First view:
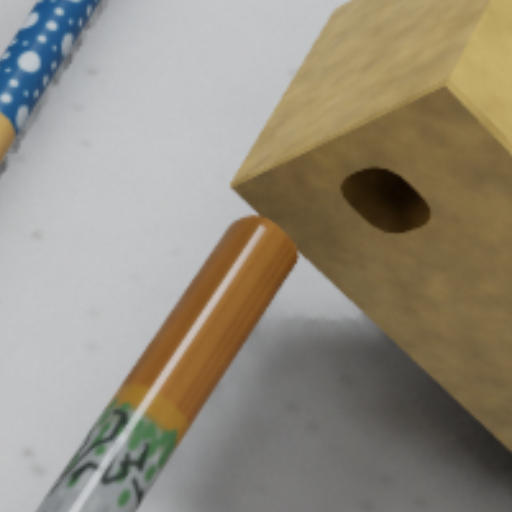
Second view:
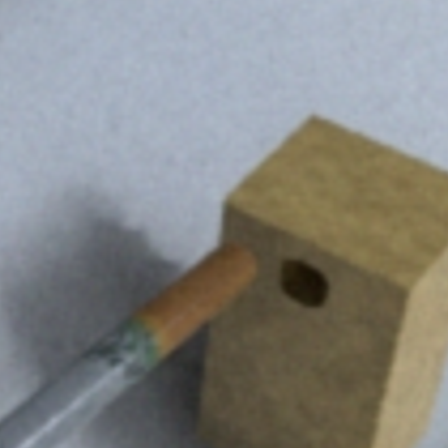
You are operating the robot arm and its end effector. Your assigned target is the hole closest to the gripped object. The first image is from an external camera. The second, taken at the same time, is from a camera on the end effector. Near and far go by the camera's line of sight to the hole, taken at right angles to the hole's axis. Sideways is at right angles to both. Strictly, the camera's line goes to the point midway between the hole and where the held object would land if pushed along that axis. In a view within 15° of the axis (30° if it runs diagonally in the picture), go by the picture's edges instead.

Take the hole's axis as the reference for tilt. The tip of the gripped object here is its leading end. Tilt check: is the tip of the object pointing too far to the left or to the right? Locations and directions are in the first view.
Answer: right
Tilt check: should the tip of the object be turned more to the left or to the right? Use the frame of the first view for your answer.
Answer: left
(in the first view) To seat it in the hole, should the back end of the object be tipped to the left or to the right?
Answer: right
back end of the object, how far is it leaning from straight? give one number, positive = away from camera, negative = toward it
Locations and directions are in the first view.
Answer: +3°
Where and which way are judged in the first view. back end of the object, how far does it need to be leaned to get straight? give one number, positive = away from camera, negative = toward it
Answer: -3°
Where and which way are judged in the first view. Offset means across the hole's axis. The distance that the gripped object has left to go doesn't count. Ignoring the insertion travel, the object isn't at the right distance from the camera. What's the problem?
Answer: It's too far from the camera.
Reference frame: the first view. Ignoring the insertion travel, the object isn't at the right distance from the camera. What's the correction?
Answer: Bring it closer to the camera.
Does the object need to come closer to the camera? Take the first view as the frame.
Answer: Yes.
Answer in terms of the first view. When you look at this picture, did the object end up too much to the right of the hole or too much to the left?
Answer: left
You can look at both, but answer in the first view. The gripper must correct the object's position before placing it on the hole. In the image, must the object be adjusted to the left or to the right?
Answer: To the right
